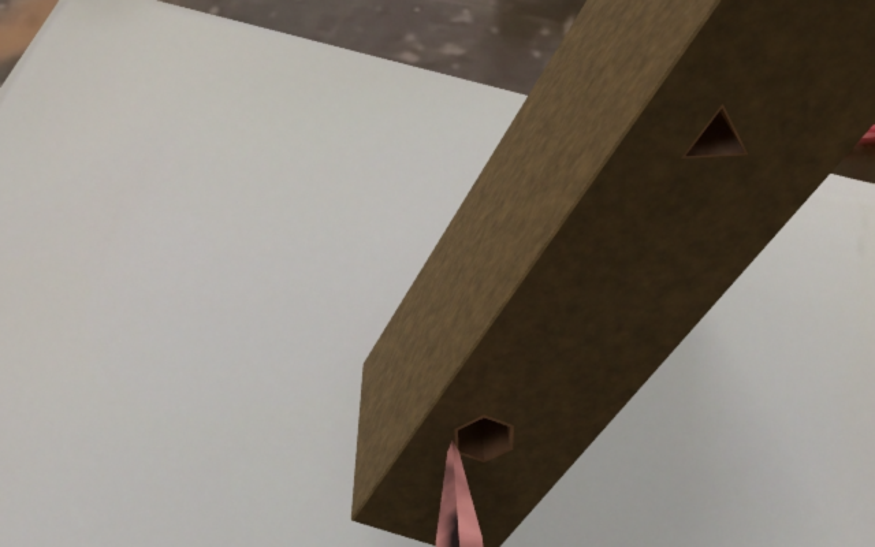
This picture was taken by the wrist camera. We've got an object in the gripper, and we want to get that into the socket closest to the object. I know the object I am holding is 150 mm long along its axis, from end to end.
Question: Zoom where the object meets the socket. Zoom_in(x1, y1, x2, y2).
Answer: zoom_in(340, 337, 550, 547)
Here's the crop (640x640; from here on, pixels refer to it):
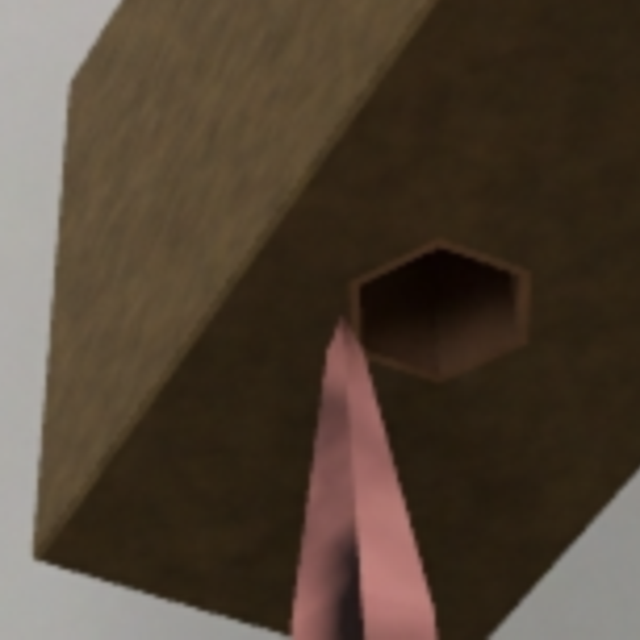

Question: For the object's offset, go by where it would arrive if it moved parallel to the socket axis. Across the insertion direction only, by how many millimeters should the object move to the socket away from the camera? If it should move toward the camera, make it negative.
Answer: +2.3 mm

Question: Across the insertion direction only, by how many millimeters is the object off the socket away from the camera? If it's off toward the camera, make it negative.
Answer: -2.3 mm

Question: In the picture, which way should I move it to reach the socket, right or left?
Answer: right
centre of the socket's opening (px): [439, 312]
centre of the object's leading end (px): [342, 314]
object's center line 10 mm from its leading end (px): [352, 468]
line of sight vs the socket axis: 48 degrees
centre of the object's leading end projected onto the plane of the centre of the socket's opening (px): [341, 287]
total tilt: 2 degrees
